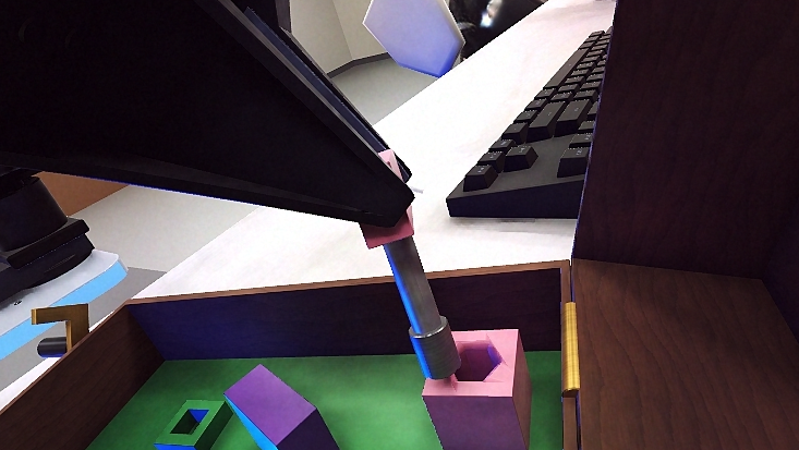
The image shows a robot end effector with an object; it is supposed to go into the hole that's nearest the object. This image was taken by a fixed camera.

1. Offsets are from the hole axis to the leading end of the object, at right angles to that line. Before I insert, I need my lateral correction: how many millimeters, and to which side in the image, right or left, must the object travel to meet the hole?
8.7 mm, right
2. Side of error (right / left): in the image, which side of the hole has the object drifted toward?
Left
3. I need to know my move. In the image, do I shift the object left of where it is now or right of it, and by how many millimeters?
Right of it, 8.7 mm
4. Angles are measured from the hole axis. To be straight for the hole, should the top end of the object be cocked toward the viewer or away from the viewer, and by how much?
Toward the viewer, 12°
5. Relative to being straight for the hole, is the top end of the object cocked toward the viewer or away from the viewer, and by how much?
Away from the viewer, 12°
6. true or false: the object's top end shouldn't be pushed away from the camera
true
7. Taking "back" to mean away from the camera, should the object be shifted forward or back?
back
